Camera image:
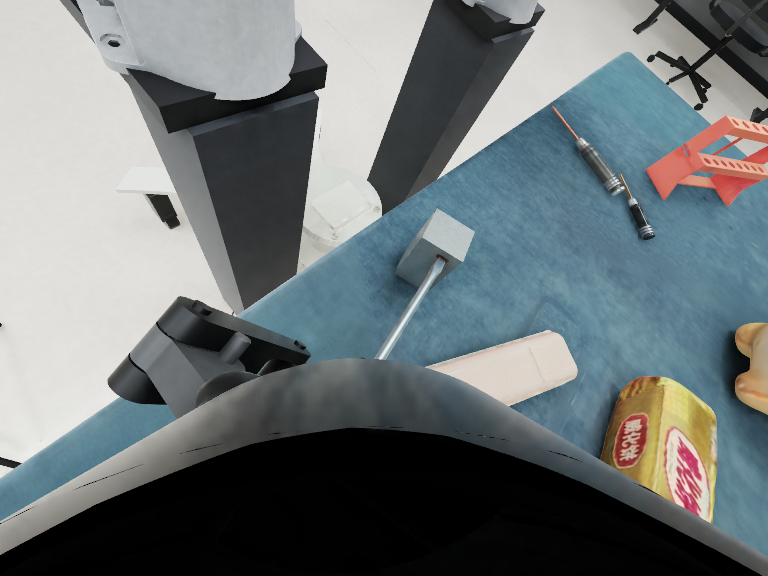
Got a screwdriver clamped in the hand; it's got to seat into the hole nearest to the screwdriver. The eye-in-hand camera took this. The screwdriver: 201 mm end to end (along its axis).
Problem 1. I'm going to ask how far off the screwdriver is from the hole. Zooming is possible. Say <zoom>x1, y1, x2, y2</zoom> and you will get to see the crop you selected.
<zoom>390, 220, 490, 320</zoom>
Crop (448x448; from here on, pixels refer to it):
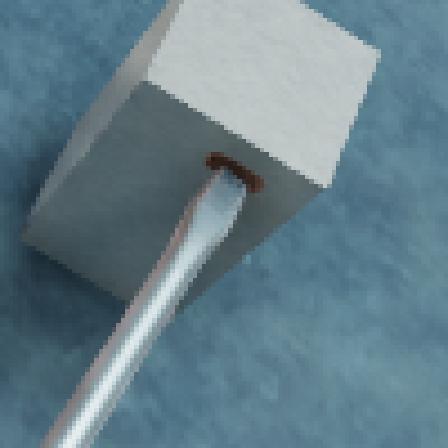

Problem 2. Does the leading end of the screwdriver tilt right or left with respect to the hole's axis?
Right

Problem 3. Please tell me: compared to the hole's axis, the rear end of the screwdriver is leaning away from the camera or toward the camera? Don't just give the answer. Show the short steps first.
Leading end at (234, 177)
50 mm back along its center line: (108, 383)
If it were straight, that would be at (127, 418)
The difference has a component of 20.4 px toward the camera
At about 3.07 px/mm, that's 20.4 / 3.07 = 6.6 mm
Its rear end leans asin(6.6 / 50) = 8° that way, so its leading end points away from the camera
Answer: Toward

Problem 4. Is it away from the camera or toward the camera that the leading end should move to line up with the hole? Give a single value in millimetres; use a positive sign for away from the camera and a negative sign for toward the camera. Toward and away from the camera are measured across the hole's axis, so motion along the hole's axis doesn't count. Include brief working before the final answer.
Leading end at (234, 177), hole at (234, 172)
Gap along the axis ≈ 0.7 mm
Pushed straight in, it lands at (235, 174)
Its miss has a component of 0.8 px away from the camera
Scale that way ≈ 3.67 px/mm
Offset = 0.8 / 3.67 = 0.2 mm
Answer: -0.2

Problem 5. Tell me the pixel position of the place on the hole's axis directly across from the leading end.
(232, 175)
